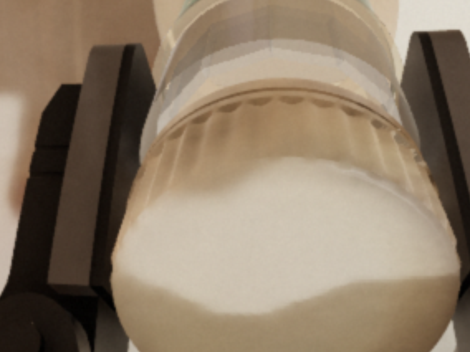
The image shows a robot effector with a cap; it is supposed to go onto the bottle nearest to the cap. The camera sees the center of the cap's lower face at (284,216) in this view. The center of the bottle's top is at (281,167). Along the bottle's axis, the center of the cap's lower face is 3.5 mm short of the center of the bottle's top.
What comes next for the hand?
Swing the cap's back end 5° away from the viewer, pivoting on its leading end. Move the cap 6 mm toward the viewer. Then slide it straight on.

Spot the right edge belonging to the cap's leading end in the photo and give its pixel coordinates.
(431,208)

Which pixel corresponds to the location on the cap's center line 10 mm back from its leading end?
(285,261)

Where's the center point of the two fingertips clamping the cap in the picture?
(279,102)

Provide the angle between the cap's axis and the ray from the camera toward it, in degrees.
34°

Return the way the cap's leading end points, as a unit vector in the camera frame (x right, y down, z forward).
[-0.06, -0.33, 0.94]

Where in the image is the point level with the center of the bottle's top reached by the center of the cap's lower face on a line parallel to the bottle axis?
(283,200)

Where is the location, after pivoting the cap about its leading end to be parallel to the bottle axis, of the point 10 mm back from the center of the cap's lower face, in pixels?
(286,266)

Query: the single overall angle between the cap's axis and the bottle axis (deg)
5°
